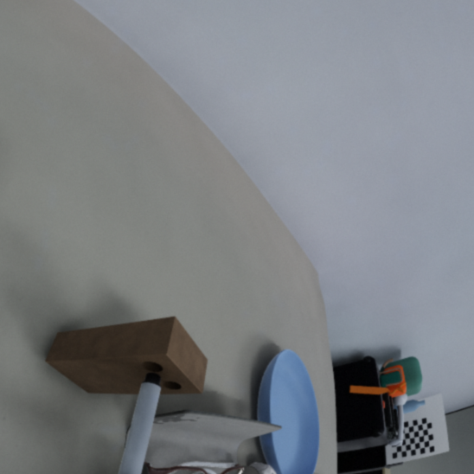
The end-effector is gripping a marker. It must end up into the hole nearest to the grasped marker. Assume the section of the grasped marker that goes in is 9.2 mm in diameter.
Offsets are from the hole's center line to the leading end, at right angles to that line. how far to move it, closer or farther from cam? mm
closer, 2.3 mm
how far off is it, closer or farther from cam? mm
farther, 2.3 mm
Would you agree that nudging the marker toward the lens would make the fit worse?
No
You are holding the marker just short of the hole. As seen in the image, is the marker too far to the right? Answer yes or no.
Yes
